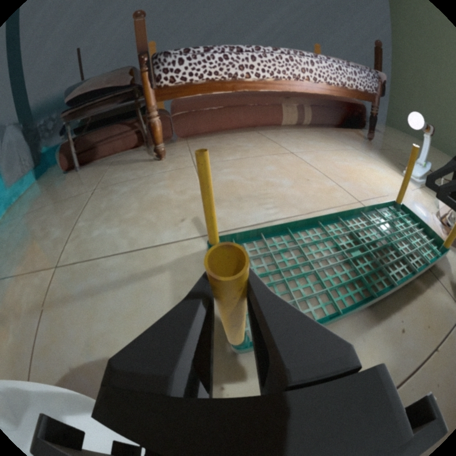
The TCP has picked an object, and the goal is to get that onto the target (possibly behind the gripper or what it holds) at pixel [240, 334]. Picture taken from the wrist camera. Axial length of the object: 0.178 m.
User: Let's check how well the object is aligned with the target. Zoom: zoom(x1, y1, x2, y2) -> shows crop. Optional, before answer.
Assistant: zoom(180, 280, 280, 380)
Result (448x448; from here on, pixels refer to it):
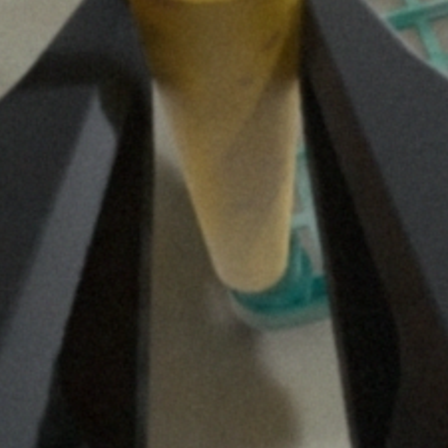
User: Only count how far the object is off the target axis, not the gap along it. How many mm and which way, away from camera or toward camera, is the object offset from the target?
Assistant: 5.3 mm toward the camera.
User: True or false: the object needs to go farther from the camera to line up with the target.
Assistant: True
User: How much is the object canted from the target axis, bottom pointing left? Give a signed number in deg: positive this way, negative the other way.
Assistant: 0
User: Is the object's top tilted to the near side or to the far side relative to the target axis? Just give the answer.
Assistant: near side
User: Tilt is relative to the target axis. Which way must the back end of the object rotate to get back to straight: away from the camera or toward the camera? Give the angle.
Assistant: Away from the camera, 10°
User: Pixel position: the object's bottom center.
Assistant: (250, 257)
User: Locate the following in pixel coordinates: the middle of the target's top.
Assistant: (271, 244)
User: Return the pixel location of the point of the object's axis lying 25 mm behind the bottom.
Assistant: (247, 239)
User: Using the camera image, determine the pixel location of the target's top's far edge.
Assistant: (268, 218)
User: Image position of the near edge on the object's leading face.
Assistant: (252, 292)
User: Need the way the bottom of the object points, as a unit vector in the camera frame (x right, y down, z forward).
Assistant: [0.06, 0.65, 0.76]
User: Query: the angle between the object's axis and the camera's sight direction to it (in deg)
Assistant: 11
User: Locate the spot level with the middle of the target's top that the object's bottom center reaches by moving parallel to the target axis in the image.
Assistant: (250, 263)
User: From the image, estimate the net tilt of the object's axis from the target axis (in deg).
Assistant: 10
